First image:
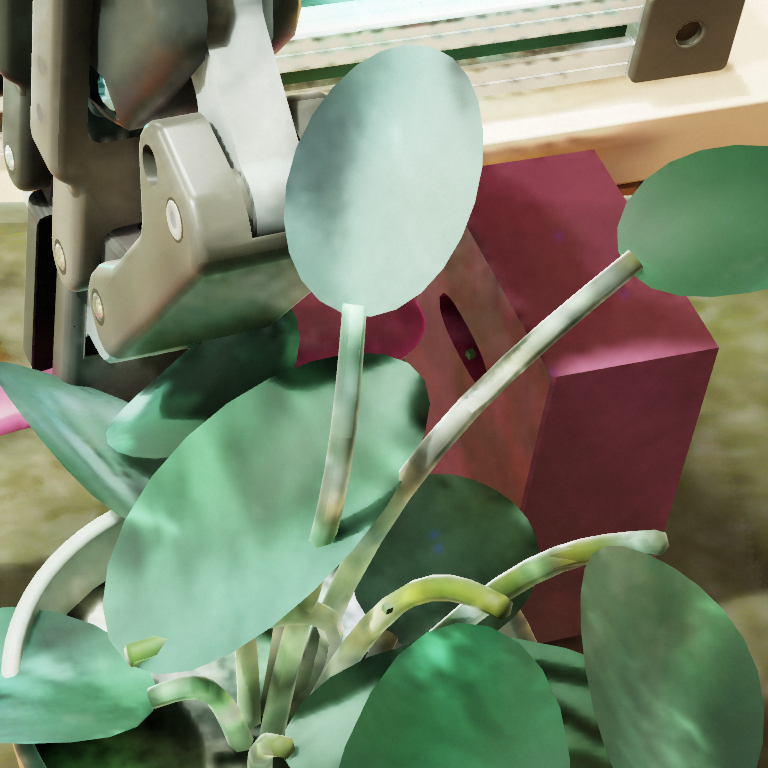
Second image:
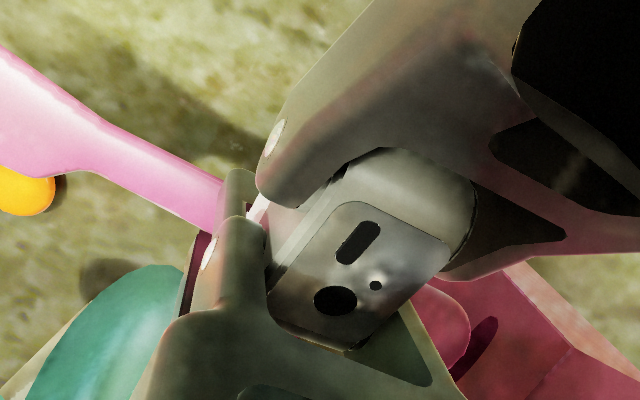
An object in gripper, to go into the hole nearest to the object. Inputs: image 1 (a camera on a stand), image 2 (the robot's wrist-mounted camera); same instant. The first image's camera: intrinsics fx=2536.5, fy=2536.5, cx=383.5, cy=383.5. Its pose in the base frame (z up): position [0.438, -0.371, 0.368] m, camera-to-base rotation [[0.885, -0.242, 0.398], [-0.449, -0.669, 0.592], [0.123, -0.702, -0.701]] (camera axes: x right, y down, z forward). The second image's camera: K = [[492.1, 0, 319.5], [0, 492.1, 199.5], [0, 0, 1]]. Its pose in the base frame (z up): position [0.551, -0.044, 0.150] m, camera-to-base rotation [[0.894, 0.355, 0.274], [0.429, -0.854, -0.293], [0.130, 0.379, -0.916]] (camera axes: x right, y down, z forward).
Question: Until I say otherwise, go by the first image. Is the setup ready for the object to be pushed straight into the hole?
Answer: No. Tilt the object's tail end 4.6° toward the top of the picture and 6.3° toward the viewer, pivoting on its leading end. Move the object 7 mm toward the bottom of the picture and 5 mm away from the viewer. Then push it straight in.

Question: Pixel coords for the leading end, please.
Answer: (421, 307)

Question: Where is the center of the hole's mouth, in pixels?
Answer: (463, 340)

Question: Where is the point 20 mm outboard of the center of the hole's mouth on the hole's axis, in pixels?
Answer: (360, 358)

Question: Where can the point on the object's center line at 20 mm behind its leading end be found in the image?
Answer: (315, 334)

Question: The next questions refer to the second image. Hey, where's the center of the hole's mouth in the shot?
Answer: (469, 351)

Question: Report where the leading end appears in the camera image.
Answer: (460, 356)

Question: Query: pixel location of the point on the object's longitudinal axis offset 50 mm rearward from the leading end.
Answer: (284, 255)

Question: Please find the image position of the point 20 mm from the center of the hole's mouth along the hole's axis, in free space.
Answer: (410, 322)

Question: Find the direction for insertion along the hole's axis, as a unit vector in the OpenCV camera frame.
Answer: [0.84, 0.45, 0.31]

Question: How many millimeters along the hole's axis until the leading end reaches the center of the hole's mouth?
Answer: 9 mm

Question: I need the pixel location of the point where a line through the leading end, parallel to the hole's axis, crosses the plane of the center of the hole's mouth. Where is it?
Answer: (487, 369)

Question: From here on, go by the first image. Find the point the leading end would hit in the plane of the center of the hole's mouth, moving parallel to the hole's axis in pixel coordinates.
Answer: (466, 300)

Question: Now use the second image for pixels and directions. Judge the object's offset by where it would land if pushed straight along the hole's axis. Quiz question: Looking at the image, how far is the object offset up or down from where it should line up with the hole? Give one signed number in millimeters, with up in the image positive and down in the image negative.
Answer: -2 mm
